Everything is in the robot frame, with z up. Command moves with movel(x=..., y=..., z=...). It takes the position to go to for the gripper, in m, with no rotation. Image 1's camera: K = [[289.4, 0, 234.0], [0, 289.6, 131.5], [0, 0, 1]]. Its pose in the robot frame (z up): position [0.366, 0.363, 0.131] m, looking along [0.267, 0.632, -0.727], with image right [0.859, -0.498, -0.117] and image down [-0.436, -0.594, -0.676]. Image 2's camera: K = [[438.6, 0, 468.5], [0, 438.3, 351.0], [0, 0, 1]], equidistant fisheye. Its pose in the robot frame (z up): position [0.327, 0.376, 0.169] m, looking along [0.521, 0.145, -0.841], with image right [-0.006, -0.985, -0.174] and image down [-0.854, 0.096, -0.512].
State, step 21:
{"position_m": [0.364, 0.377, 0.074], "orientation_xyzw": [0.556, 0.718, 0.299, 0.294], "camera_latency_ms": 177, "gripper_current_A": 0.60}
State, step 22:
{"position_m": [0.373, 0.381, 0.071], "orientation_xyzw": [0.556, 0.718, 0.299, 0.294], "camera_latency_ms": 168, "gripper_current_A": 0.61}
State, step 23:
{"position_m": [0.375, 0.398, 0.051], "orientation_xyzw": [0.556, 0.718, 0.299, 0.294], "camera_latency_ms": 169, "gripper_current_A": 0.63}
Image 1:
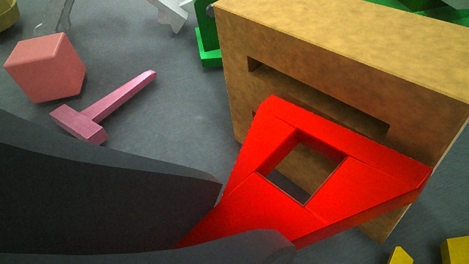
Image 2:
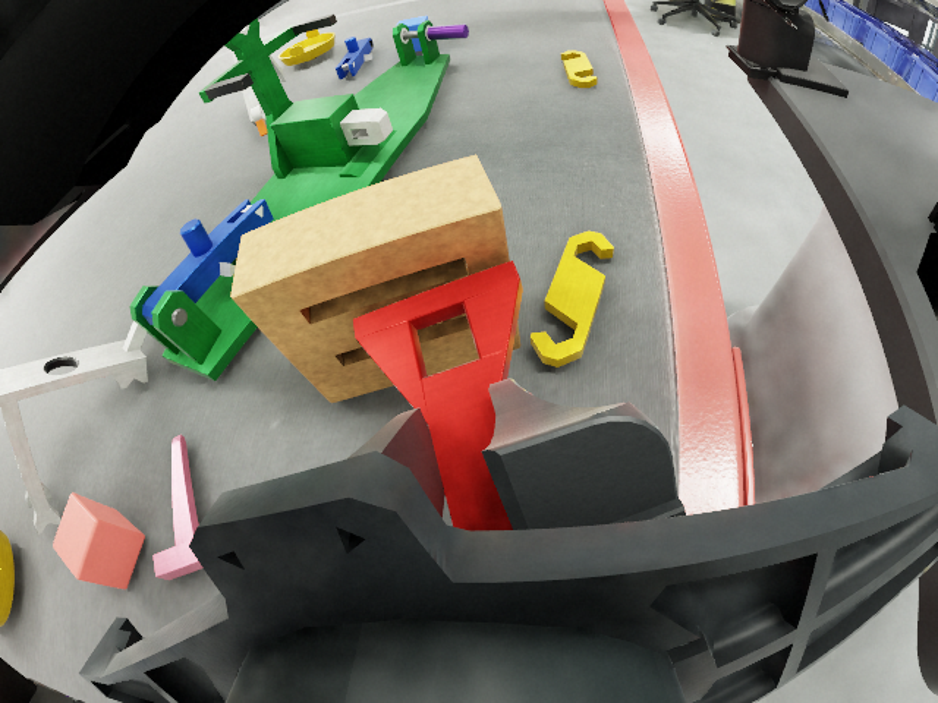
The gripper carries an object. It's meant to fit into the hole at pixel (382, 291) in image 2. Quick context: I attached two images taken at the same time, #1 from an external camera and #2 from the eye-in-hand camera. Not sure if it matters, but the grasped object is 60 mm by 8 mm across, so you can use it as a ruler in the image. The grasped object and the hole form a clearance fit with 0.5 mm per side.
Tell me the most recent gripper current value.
0.63 A
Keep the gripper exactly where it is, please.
movel(x=0.375, y=0.398, z=0.051)
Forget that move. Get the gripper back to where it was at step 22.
movel(x=0.373, y=0.381, z=0.071)
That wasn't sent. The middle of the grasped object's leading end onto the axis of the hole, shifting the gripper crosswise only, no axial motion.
movel(x=0.371, y=0.414, z=0.057)
